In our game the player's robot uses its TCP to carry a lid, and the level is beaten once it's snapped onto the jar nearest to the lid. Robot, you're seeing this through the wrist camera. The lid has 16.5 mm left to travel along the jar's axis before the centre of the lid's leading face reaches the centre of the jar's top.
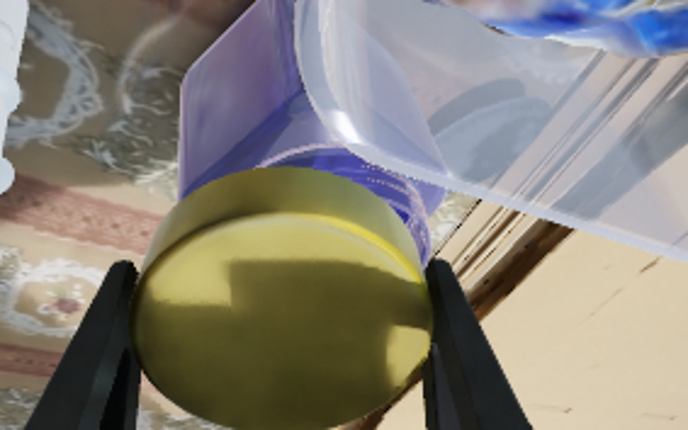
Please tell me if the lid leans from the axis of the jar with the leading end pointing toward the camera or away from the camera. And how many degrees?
away, 14°
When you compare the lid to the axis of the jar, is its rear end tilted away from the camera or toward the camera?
toward
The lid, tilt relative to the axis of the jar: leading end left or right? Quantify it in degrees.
right, 5°
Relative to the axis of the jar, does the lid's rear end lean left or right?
left
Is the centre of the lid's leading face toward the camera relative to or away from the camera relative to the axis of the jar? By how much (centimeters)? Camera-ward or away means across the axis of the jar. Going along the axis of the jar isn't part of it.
toward, 2.0 cm
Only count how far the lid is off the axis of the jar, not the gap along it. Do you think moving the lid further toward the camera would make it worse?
Yes
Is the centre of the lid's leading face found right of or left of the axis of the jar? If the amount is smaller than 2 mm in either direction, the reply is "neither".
left
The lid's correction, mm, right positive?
12 mm
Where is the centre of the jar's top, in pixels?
[332, 266]
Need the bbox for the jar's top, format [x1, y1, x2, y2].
[229, 194, 431, 324]
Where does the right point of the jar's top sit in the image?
[433, 248]
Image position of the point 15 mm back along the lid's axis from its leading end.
[282, 337]
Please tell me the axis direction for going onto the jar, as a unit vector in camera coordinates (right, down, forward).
[-0.15, -0.67, 0.73]
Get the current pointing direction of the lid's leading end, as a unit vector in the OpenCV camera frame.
[-0.03, -0.49, 0.87]
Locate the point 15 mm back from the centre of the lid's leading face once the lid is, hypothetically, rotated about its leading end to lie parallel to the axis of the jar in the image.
[292, 348]
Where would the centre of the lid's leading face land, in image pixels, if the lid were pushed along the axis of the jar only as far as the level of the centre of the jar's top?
[275, 224]
